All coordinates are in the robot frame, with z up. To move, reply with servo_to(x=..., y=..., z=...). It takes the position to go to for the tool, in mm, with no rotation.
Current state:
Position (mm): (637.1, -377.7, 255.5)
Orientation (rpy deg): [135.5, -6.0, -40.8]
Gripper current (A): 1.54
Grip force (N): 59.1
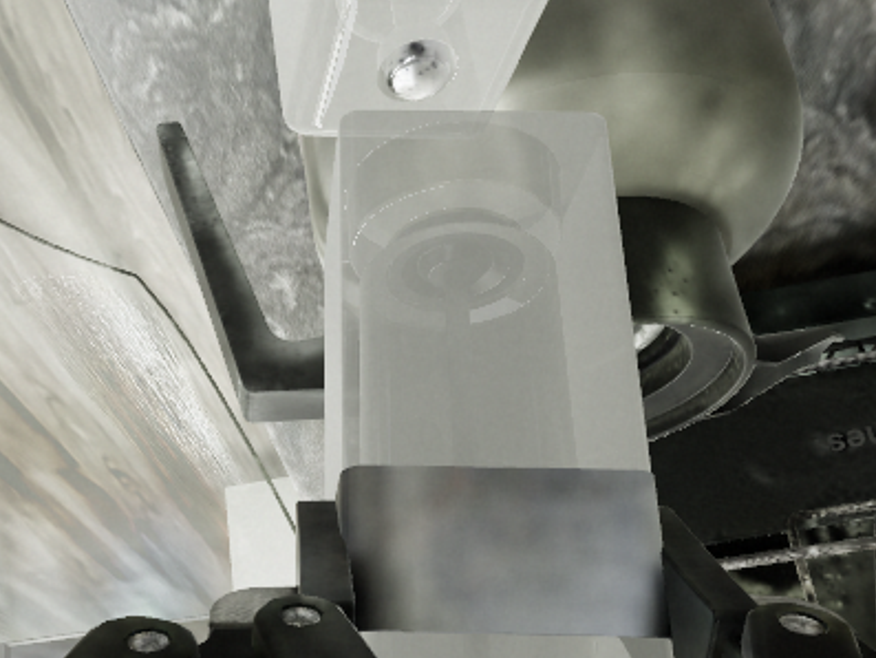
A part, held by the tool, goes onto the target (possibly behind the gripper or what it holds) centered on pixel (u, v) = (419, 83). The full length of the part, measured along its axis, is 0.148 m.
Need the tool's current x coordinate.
637.1 mm
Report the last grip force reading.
59.1 N
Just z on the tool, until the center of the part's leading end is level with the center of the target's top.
servo_to(x=637.1, y=-377.7, z=230.4)
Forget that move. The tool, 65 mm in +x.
servo_to(x=702.1, y=-377.7, z=255.5)
